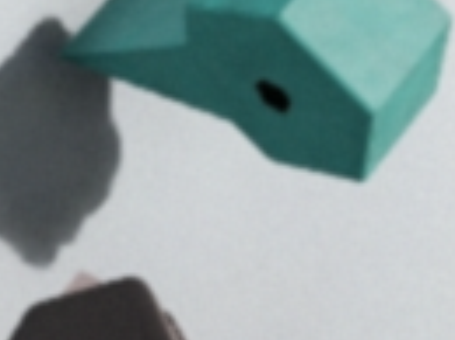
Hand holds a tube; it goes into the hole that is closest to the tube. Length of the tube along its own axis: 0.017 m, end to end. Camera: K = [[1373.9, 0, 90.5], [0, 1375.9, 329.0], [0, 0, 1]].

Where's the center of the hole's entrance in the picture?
[274, 96]

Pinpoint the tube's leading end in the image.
[92, 283]

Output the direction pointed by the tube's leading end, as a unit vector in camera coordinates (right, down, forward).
[0.48, -0.82, 0.32]

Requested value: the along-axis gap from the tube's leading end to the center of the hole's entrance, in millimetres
33.0 mm

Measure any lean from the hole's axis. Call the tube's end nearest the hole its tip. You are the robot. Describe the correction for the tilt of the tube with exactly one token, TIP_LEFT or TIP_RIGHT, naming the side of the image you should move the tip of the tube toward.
TIP_RIGHT

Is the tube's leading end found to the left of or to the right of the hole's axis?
left
